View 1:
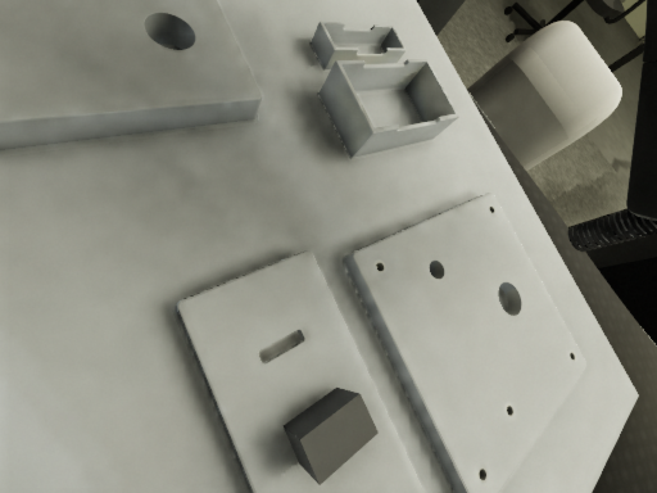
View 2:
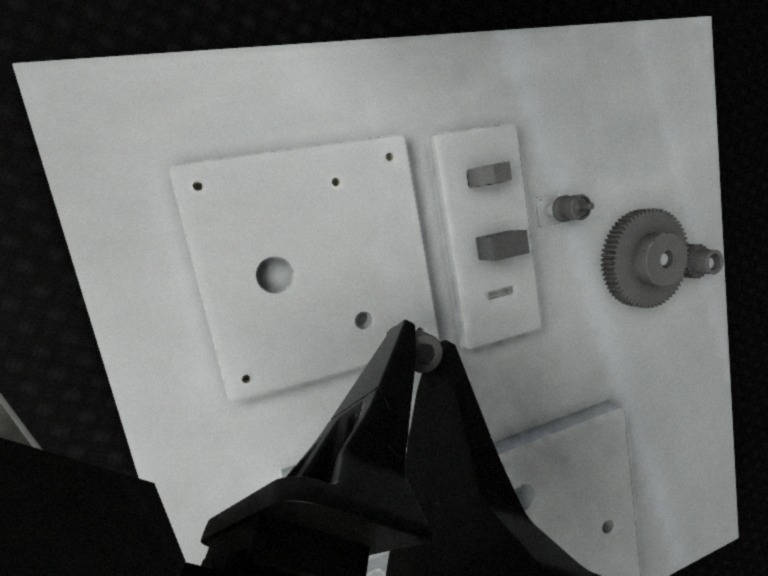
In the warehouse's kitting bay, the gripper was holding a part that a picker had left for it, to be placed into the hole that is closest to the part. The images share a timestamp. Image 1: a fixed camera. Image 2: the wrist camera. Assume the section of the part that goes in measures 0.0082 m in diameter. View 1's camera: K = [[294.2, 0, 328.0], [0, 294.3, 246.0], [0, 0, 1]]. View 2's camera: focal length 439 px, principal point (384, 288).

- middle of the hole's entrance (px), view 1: (437, 269)
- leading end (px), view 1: (576, 239)
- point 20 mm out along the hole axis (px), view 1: (472, 258)
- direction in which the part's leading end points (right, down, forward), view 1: [-0.41, 0.30, 0.86]
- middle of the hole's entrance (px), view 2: (363, 320)
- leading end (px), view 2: (395, 336)
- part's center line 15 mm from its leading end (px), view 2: (410, 345)
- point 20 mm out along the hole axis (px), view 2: (375, 328)
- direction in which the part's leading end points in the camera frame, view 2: [-0.32, -0.11, 0.94]
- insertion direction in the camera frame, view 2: [-0.31, -0.11, 0.95]
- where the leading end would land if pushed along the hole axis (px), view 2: (359, 313)
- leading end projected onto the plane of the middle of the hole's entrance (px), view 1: (443, 276)
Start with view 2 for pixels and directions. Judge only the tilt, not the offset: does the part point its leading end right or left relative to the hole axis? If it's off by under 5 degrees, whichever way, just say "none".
none
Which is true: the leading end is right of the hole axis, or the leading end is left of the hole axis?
left
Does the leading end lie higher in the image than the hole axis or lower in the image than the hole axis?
higher
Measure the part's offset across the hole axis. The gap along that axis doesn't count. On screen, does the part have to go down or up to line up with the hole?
Down
